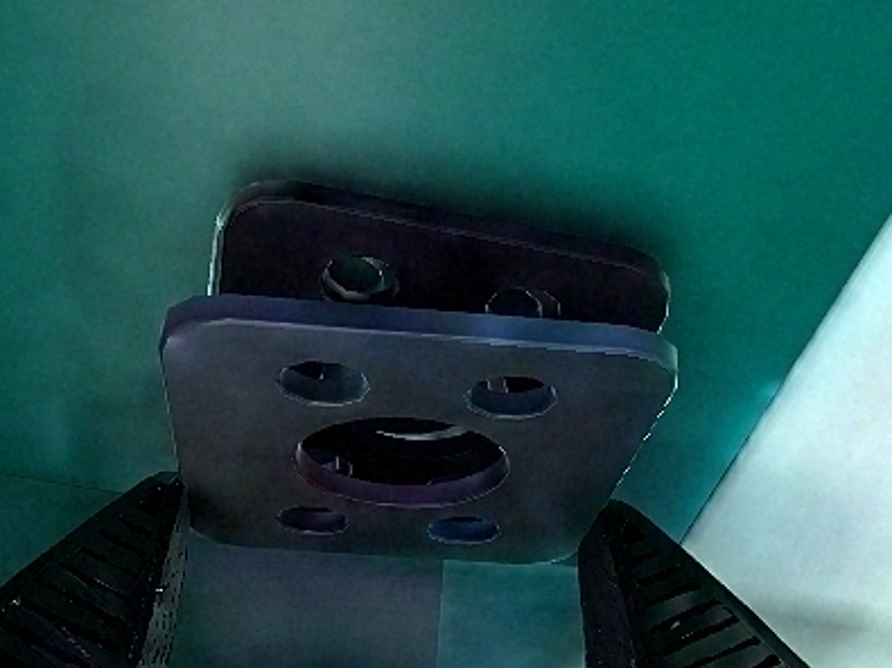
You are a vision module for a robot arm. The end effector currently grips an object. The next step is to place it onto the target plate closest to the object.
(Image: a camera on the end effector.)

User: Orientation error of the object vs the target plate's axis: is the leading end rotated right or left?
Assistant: left

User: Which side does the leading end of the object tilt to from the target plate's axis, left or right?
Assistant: left

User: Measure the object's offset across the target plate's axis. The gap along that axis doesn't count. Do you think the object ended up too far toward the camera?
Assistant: Yes

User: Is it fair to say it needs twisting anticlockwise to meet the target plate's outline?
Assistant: No

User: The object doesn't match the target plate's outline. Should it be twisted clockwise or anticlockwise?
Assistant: clockwise

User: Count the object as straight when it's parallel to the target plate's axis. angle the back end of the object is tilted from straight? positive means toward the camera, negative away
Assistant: -12°

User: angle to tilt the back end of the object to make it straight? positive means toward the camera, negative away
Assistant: +12°

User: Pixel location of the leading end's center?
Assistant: (402, 443)

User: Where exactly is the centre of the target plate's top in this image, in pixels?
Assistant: (412, 399)

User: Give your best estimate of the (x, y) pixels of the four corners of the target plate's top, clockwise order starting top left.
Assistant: (224, 183), (692, 274), (550, 558), (195, 497)

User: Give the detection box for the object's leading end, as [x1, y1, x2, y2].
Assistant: [155, 287, 695, 548]

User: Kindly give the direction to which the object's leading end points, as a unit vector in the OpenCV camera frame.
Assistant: [0.03, -0.87, 0.50]

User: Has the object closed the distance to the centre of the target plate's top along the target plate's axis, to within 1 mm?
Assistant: no

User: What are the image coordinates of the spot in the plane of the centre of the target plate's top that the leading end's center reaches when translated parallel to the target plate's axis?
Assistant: (411, 362)
